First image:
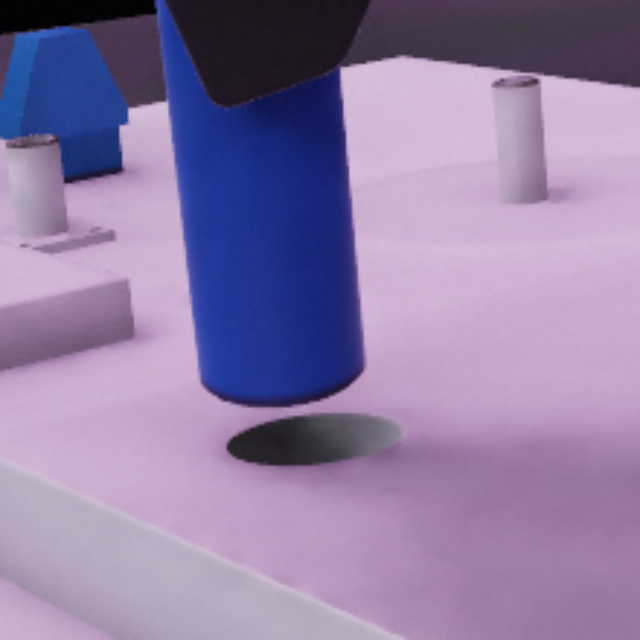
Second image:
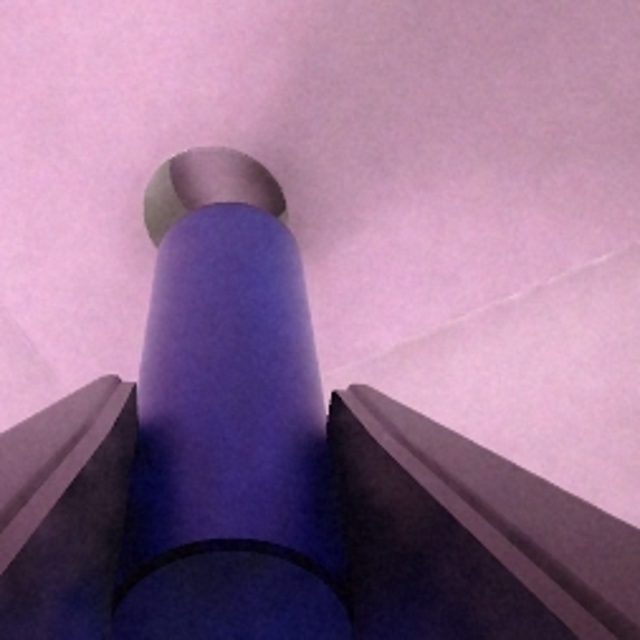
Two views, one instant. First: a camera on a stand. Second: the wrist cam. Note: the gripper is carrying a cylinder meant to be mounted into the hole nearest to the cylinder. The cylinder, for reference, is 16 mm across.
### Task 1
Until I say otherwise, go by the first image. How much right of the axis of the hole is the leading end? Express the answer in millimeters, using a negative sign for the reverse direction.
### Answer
-2.5
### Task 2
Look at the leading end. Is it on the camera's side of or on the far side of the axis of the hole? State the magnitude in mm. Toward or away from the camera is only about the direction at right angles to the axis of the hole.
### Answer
Camera's side, 2.9 mm
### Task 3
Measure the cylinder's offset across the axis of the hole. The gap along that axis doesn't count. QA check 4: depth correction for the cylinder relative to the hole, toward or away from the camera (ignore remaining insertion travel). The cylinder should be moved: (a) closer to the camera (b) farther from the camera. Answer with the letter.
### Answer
b
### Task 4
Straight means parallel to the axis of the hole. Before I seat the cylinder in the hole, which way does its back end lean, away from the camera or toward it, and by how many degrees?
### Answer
Toward the camera, by 9.7 degrees.
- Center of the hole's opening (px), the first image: (314, 436)
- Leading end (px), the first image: (283, 373)
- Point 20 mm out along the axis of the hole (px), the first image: (295, 236)
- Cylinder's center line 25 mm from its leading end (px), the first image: (257, 127)
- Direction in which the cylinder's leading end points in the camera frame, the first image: [0.08, 0.91, 0.40]
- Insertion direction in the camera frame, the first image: [0.09, 0.97, 0.24]
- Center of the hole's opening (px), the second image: (214, 215)
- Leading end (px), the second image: (228, 266)
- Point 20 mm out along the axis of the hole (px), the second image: (177, 302)
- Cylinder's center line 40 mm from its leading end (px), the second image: (231, 537)
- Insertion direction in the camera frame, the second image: [0.16, -0.36, 0.92]
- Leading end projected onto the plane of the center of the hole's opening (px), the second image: (239, 236)
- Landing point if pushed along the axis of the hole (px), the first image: (290, 447)
